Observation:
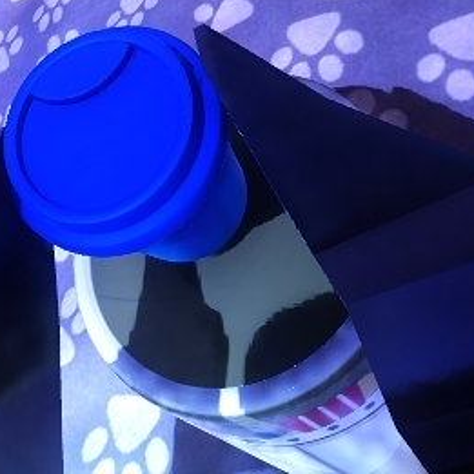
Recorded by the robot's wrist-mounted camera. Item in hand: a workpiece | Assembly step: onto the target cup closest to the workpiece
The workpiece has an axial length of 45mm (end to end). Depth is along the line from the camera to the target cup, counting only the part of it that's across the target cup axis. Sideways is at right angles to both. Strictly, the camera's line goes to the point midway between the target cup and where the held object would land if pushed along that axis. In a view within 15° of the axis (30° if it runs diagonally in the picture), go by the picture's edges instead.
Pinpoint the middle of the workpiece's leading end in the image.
(185, 198)
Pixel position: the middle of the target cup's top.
(216, 223)
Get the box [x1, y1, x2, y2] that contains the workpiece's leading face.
[126, 138, 248, 263]
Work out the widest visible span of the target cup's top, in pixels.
364 px
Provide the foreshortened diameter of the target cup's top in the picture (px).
314 px
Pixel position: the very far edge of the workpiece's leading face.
(140, 163)
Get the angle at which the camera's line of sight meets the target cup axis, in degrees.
34 deg
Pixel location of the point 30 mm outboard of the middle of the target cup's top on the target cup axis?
(141, 165)
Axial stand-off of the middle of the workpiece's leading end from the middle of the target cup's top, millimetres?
7.8 mm
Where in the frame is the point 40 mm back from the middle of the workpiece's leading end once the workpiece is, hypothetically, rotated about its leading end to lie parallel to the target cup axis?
(68, 108)
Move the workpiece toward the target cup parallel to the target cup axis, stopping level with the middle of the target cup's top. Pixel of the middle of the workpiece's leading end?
(202, 212)
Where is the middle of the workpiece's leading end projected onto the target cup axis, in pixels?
(199, 209)
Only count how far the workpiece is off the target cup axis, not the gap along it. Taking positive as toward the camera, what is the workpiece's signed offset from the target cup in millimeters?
-4.7 mm
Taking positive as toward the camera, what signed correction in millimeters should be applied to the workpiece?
+4.7 mm
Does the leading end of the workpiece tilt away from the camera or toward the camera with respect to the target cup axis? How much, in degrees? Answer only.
away, 14 deg
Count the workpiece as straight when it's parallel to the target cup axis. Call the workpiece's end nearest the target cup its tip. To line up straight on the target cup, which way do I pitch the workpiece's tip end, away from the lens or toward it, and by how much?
Toward the lens, 14°
